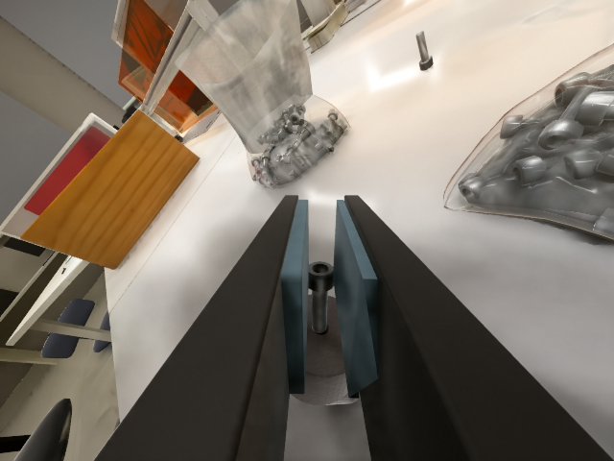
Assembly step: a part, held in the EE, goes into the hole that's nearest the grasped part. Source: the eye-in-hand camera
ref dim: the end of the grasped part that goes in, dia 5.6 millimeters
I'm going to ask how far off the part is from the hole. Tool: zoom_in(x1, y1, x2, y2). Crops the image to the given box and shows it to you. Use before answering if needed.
zoom_in(250, 260, 370, 380)
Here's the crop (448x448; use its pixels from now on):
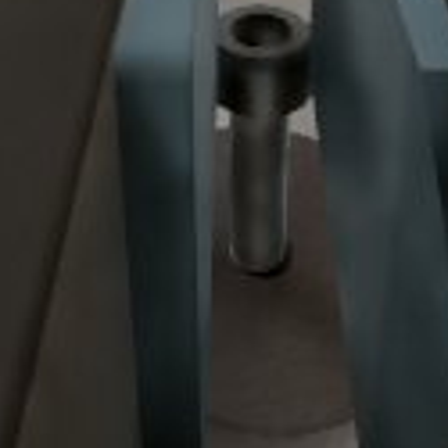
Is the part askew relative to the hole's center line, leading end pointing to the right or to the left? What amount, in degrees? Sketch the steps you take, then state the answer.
Leading end at (256, 252)
20 mm back along its center line: (259, 86)
If it were straight, that would be at (278, 105)
The difference has a component of 21.4 px to the left
At about 11.28 px/mm, that's 21.4 / 11.28 = 1.9 mm
Its tail end leans asin(1.9 / 20) = 5° that way, so its leading end points to the right
Final answer: Right, 5°
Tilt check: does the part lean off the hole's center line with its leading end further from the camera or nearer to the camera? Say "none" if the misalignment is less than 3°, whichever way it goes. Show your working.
If it were straight, the part would be seen about 37° from end-on
It's seen about 43° from end-on
Its tail end leans 43 - 37 = 6° further from the camera, so its leading end points nearer to the camera
Final answer: Nearer
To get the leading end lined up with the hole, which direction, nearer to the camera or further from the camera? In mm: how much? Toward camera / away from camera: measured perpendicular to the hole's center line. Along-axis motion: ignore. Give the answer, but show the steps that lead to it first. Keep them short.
Leading end at (256, 252), hole at (262, 250)
Gap along the axis ≈ 2.6 mm
Pushed straight in, it lands at (254, 268)
Its miss has a component of 19.2 px nearer to the camera
Scale that way ≈ 8.57 px/mm
Offset = 19.2 / 8.57 = 2.2 mm
Final answer: Further, 2.2 mm
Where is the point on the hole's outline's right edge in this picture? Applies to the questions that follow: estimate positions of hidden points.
(293, 256)
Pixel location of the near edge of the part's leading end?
(252, 274)
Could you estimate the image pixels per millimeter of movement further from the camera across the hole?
8.4
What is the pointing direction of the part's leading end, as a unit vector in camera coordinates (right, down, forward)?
[0.01, 0.92, 0.39]
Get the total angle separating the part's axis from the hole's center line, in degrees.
8°
